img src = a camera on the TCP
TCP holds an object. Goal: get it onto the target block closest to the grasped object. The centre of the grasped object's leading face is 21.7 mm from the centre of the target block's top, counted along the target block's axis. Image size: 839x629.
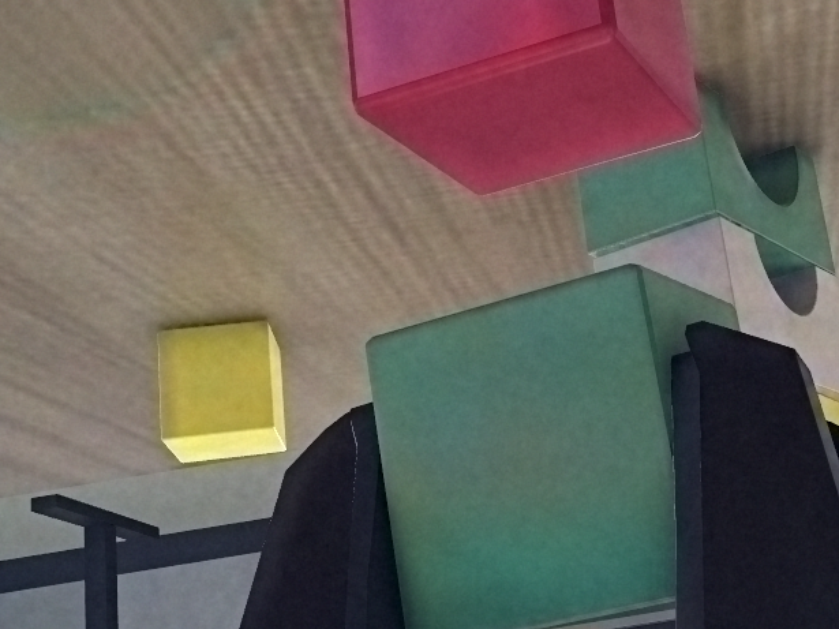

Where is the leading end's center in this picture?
(560, 318)
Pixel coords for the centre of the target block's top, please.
(539, 127)
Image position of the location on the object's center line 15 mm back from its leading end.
(585, 462)
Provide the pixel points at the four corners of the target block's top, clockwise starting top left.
(347, 114), (615, 33), (707, 138), (478, 201)
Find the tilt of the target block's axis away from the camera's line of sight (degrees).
65
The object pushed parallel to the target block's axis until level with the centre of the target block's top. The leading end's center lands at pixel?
(535, 127)
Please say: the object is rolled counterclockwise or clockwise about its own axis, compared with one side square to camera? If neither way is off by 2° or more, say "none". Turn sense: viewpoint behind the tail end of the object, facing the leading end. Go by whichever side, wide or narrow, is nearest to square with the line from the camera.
counterclockwise
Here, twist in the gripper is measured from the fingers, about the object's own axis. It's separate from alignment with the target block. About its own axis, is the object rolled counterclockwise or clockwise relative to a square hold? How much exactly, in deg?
0°
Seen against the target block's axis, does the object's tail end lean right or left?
right
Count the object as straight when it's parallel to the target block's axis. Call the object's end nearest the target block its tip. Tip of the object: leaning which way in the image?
Left
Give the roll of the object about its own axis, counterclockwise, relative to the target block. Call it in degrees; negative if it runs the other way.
3
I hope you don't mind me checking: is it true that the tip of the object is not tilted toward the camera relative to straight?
No
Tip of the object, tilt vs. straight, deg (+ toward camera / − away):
5°
